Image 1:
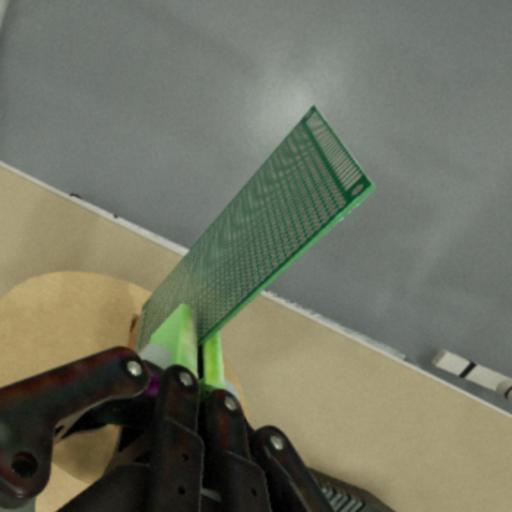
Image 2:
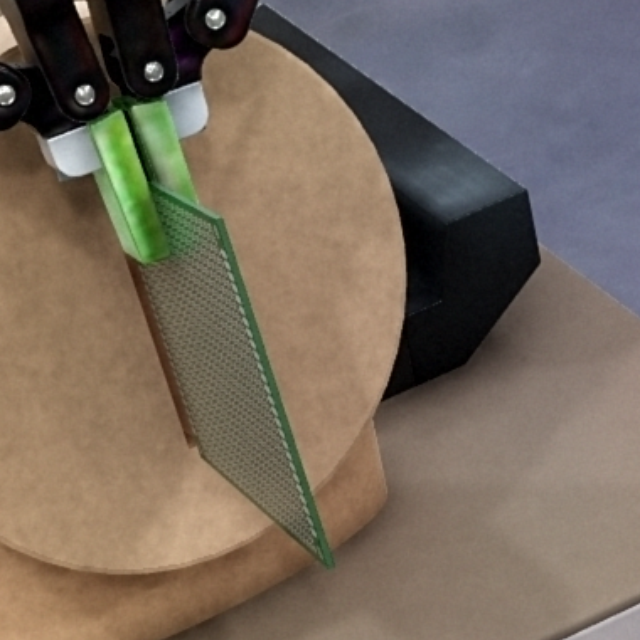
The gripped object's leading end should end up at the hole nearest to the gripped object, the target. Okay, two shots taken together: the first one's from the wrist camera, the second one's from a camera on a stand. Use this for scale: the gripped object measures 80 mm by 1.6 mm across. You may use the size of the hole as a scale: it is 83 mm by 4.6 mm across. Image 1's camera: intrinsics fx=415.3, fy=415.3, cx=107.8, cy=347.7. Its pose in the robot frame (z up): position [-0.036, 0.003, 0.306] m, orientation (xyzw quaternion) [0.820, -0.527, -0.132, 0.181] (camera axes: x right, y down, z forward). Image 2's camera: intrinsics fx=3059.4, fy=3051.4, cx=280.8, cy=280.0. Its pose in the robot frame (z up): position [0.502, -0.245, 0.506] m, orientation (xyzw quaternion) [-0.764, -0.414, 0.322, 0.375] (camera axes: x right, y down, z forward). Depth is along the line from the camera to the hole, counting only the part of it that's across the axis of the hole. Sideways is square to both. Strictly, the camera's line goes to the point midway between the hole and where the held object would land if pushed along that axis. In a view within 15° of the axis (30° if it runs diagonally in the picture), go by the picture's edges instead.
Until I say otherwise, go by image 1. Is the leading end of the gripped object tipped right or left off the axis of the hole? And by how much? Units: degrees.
left, 8 deg
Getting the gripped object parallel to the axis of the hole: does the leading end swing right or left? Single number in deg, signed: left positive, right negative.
-8
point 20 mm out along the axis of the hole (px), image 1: (145, 336)
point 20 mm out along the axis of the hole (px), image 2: (174, 305)
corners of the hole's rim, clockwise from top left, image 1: (133, 313), (140, 316), (121, 430), (111, 426)
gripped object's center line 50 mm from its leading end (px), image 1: (197, 286)
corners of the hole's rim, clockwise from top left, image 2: (86, 143), (103, 136), (205, 442), (189, 449)
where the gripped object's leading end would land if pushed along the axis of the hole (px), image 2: (148, 306)
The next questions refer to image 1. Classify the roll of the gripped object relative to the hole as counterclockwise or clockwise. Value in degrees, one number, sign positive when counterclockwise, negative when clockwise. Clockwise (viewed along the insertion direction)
-1
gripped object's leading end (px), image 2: (155, 308)
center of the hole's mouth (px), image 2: (146, 295)
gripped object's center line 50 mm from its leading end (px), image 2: (200, 341)
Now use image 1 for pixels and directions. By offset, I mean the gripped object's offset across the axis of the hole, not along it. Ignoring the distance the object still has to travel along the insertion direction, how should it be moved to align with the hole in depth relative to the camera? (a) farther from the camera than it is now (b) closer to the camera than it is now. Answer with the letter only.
b
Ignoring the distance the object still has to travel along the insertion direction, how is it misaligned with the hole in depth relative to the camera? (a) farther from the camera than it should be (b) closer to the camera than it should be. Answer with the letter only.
a
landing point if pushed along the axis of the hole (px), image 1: (130, 360)
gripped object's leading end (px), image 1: (134, 353)
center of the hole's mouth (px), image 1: (128, 363)
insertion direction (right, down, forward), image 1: [-0.38, 0.65, 0.66]
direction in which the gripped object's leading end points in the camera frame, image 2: [-0.25, -0.14, 0.96]
